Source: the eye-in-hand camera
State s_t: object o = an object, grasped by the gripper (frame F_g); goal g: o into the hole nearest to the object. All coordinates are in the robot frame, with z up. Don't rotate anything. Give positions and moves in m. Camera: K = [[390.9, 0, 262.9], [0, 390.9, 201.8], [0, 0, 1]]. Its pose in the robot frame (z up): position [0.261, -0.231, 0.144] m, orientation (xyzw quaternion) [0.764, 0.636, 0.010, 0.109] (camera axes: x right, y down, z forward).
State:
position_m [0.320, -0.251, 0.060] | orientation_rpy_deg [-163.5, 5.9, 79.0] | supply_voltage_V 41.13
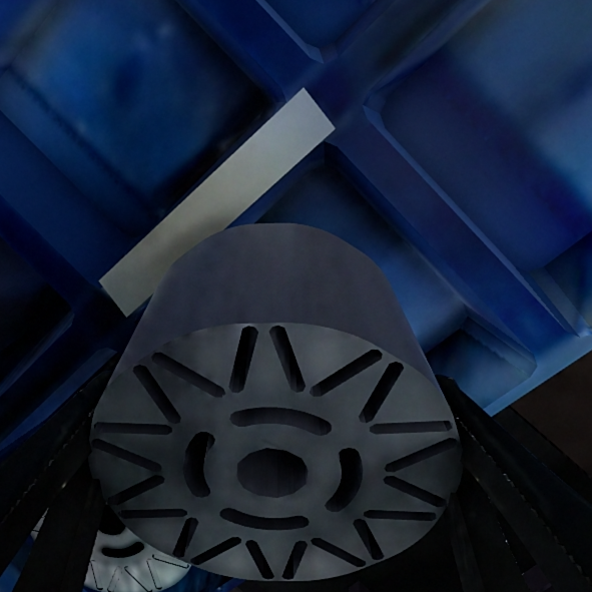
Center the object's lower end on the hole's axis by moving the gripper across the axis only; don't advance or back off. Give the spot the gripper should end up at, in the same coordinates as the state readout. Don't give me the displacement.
[0.337, -0.238, 0.060]
